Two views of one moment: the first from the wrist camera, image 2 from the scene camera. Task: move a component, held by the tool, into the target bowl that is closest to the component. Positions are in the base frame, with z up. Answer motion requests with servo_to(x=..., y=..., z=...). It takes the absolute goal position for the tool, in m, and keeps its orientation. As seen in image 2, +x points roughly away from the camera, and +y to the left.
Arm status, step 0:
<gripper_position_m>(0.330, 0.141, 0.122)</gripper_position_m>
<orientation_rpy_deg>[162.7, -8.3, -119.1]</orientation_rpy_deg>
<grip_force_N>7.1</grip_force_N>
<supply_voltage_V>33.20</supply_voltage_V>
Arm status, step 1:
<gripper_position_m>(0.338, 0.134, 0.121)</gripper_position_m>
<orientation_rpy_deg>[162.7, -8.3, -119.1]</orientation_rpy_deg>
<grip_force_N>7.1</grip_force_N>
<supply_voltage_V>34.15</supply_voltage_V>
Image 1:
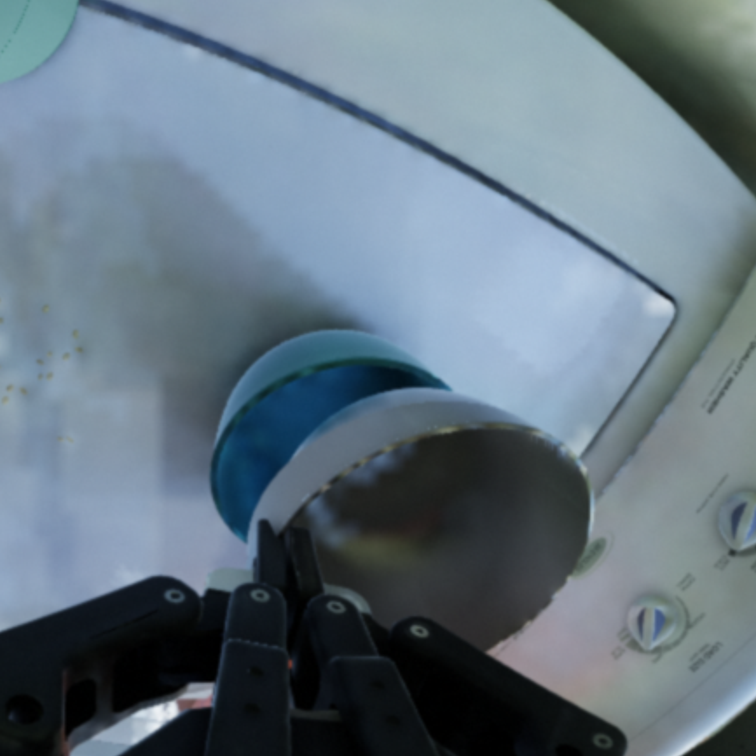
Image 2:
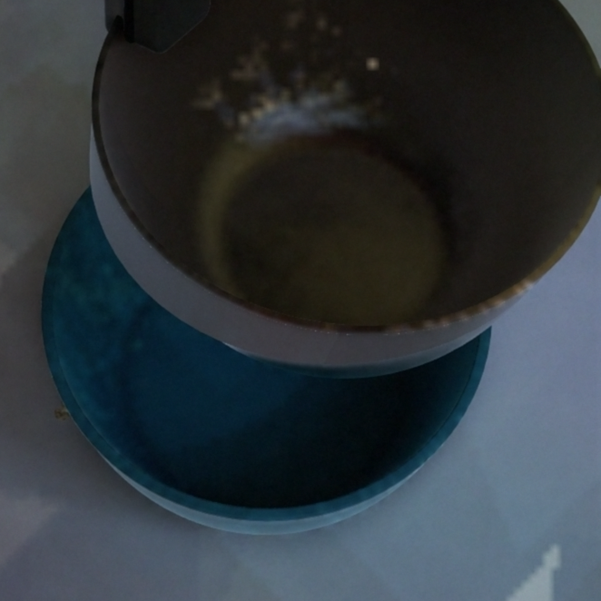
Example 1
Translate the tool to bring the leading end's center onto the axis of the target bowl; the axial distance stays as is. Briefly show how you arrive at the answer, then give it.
Now at (0.338, 0.134, 0.121)
Move by (-0.010, 0.015, 0.000)
x: 0.338 - 0.010 = 0.328
y: 0.134 + 0.015 = 0.149
z: 0.121 + 0.000 = 0.121
Answer: servo_to(x=0.328, y=0.149, z=0.121)
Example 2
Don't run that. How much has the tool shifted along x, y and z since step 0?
(0.008, -0.007, -0.001)
